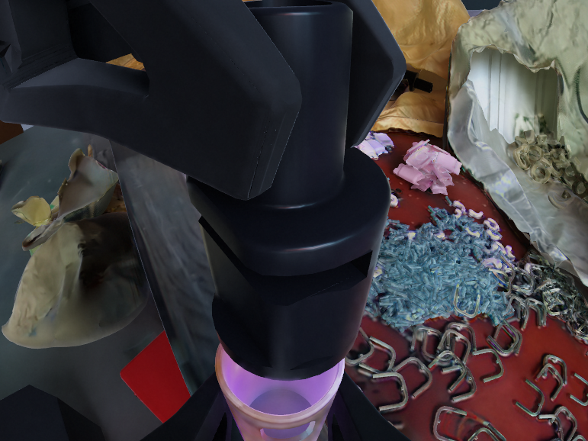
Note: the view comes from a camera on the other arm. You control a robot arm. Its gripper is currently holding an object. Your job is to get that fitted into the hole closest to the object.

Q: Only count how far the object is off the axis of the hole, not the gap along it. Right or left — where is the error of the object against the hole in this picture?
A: Right
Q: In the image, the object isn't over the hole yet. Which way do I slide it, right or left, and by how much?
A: Left, 1.5 mm
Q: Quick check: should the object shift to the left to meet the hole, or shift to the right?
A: It should shift to the left.
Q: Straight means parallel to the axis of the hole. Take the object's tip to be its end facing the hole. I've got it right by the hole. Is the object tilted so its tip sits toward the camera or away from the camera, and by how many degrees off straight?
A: Tip toward the camera, 2.5°
